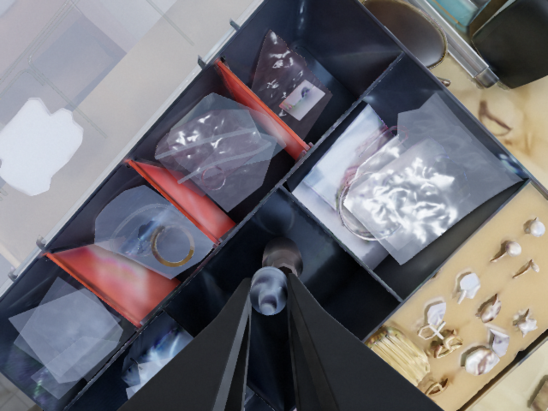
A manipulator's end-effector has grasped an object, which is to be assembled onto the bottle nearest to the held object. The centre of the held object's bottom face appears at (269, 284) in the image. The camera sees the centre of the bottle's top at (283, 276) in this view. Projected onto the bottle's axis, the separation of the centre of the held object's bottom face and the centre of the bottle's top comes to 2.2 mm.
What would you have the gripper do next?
Shift the object 6.0 mm to the right and 2.9 mm nearer to the camera. Then slide it straight on.
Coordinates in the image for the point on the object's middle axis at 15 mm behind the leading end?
(268, 299)
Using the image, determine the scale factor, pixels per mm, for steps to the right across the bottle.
2.2
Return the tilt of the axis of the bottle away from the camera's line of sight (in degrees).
20
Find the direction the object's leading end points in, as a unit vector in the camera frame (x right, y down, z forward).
[0.01, -0.07, 1.00]
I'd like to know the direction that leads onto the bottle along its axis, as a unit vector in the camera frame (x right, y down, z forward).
[0.02, -0.07, 1.00]
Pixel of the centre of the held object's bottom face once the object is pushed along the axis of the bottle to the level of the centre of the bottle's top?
(270, 282)
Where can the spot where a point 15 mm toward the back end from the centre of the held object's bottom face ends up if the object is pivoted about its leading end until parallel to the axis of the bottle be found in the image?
(268, 299)
